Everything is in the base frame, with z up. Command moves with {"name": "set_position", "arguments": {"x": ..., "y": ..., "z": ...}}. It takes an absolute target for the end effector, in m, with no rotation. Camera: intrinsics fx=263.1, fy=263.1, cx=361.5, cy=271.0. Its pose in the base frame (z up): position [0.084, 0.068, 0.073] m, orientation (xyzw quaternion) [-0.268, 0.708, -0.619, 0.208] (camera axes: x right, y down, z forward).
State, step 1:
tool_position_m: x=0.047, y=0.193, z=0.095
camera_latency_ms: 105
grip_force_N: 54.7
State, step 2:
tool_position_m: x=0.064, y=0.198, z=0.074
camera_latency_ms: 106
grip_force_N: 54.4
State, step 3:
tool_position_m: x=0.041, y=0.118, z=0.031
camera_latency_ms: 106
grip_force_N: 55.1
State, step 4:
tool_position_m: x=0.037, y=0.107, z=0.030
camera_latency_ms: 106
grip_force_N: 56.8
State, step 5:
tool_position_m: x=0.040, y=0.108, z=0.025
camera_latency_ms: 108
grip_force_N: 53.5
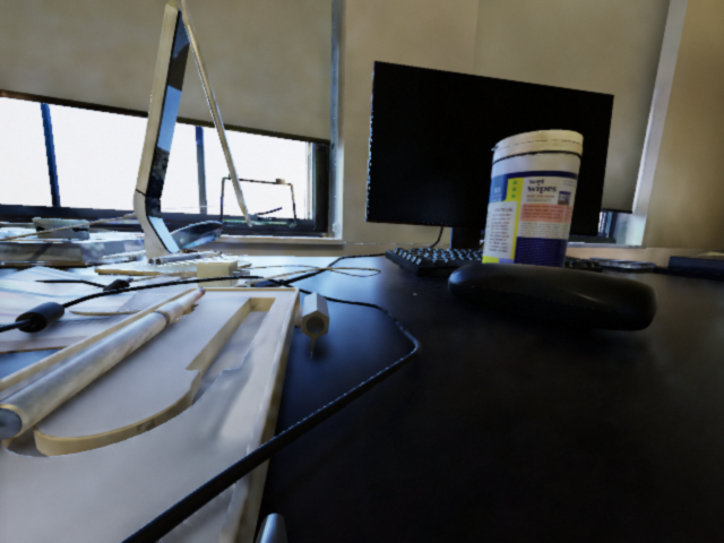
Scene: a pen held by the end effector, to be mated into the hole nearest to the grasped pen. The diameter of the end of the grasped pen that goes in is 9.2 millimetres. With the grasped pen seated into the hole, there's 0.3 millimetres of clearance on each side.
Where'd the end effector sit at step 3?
x=0.041, y=0.118, z=0.031
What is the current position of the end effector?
x=0.040, y=0.108, z=0.025
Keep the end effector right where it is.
{"name": "set_position", "arguments": {"x": 0.040, "y": 0.108, "z": 0.025}}
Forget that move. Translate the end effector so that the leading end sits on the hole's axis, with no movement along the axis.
{"name": "set_position", "arguments": {"x": 0.035, "y": 0.102, "z": 0.029}}
